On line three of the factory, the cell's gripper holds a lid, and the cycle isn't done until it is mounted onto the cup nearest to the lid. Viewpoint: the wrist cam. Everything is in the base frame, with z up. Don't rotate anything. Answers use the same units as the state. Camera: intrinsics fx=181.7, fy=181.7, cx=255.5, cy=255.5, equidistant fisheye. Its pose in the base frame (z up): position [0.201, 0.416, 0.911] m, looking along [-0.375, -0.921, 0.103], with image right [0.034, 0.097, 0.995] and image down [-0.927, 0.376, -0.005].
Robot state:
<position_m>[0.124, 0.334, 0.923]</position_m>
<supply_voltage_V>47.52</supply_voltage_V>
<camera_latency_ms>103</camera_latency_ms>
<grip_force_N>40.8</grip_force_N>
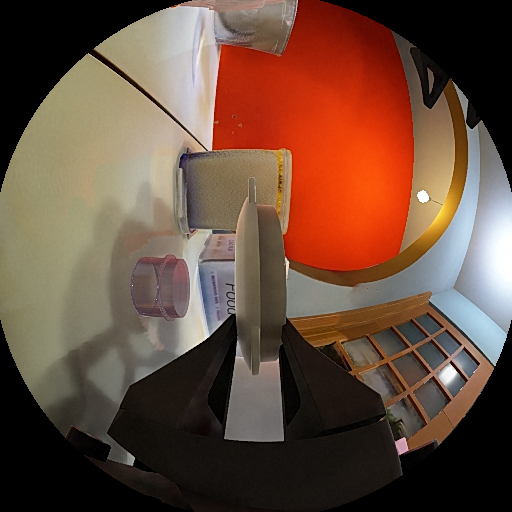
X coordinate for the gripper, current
0.124 m
